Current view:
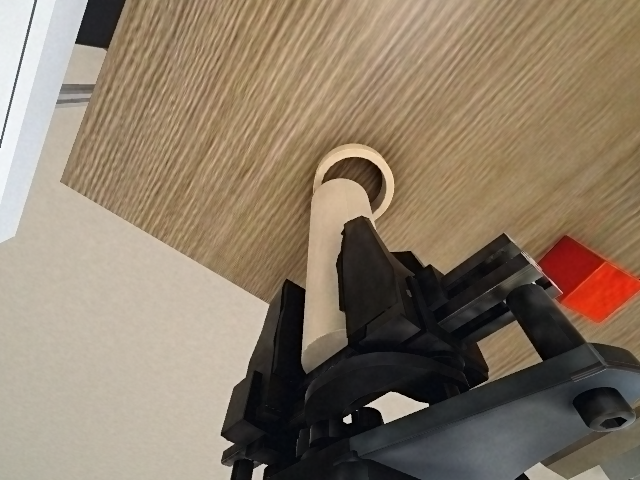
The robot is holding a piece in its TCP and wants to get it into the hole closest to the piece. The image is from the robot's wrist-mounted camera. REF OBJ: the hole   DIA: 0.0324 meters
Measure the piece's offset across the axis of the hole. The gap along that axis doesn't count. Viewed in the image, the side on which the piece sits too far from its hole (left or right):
Left
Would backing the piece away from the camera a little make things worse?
Yes
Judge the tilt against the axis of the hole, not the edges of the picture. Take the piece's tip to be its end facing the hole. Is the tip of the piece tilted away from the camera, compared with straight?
No
